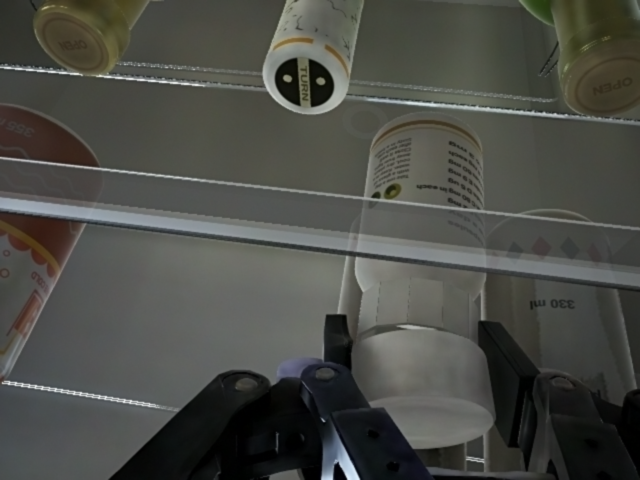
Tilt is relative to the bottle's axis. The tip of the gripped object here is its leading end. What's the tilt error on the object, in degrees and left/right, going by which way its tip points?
8° left

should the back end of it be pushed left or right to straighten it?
left

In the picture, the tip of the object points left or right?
left

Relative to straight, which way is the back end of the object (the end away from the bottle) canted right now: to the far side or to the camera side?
Camera side

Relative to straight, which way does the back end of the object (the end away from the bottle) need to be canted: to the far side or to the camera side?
Far side

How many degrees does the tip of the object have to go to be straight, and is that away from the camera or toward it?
6°, toward the camera
